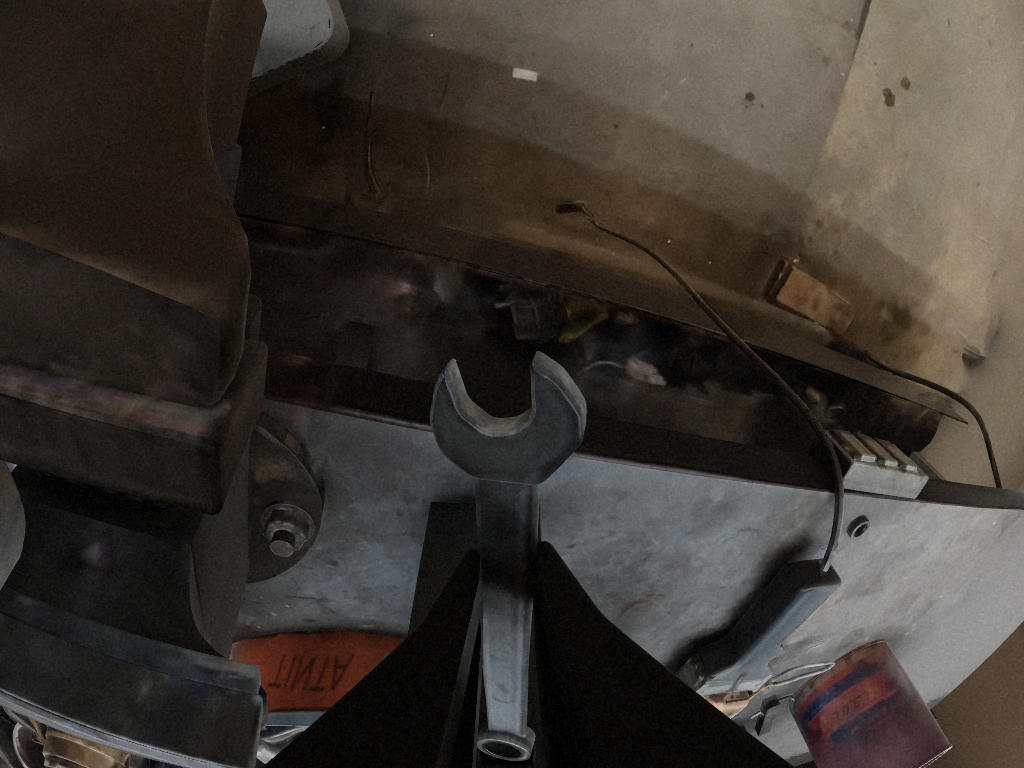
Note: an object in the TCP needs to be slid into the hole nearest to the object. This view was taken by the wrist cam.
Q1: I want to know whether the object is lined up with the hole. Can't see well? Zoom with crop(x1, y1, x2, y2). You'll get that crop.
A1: crop(450, 628, 590, 768)
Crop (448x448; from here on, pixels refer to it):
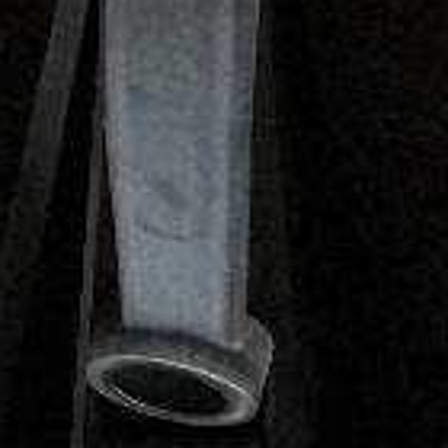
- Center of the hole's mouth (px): (181, 397)
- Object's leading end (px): (178, 388)
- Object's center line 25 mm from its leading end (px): (178, 306)
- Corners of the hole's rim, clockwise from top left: (90, 354), (273, 356), (274, 439), (86, 436)
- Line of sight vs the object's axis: 21°
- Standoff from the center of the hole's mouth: 3.5 mm
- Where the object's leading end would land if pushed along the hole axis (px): (178, 398)
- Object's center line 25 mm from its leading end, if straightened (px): (178, 307)
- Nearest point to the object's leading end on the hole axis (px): (181, 387)
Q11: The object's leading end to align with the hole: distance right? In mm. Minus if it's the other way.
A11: 0.3
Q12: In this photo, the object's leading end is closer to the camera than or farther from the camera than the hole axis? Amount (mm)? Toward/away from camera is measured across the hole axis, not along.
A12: 0.1 mm closer
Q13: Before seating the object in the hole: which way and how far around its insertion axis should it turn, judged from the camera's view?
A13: counterclockwise 13°
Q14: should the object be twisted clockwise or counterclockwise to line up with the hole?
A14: counterclockwise
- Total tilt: 0°
